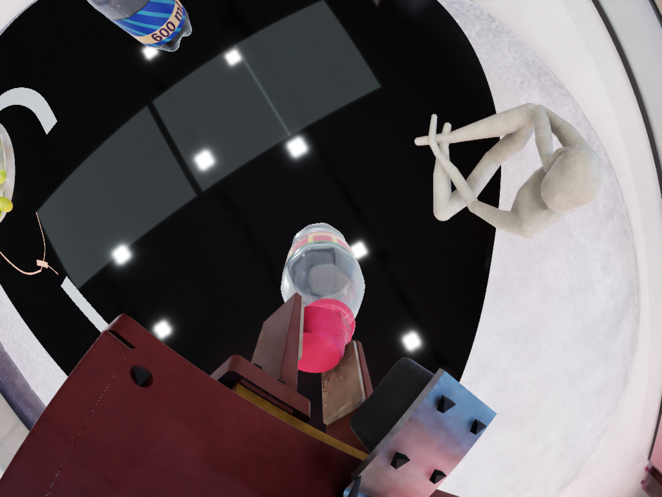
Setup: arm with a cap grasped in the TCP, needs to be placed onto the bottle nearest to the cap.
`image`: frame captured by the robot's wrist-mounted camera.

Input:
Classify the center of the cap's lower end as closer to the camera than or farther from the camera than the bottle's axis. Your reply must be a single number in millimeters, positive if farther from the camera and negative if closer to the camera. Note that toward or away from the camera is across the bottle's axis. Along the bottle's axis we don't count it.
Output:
-9.7
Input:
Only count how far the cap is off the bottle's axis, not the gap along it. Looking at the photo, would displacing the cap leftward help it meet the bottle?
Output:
No
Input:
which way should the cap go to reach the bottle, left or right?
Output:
right
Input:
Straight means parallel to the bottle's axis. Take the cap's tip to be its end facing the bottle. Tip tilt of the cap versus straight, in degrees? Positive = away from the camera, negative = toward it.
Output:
-17°
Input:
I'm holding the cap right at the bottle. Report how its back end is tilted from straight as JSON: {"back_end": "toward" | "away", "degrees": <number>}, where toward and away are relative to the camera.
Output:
{"back_end": "away", "degrees": 17}
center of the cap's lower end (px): [315, 329]
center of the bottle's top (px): [328, 339]
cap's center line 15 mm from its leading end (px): [310, 352]
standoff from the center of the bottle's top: 7.6 mm
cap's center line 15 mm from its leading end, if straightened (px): [315, 344]
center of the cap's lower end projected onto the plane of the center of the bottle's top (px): [315, 323]
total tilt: 20 degrees
